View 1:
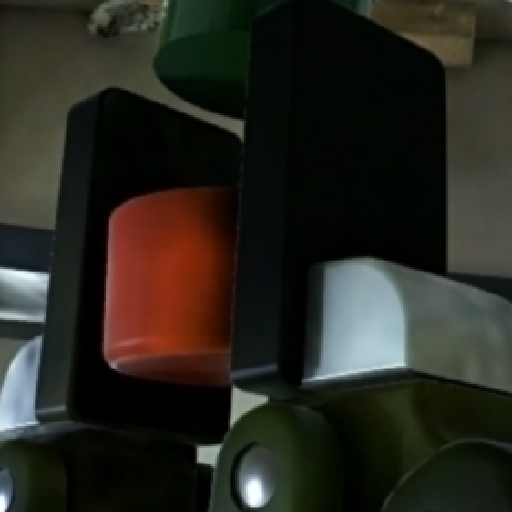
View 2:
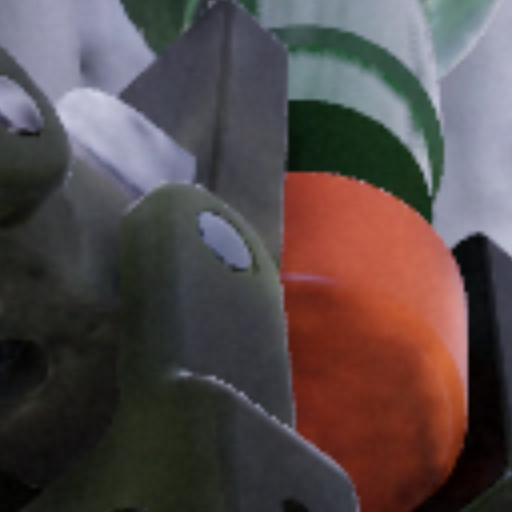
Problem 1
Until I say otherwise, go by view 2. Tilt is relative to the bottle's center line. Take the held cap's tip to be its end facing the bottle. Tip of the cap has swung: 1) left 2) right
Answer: 2
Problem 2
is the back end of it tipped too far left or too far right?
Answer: left
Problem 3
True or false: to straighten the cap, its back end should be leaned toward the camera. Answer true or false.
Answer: true
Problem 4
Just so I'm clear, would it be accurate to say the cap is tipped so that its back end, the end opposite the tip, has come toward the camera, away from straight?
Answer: No
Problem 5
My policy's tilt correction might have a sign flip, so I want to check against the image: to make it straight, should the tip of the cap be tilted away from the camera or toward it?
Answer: The tip should be tilted away from the camera.
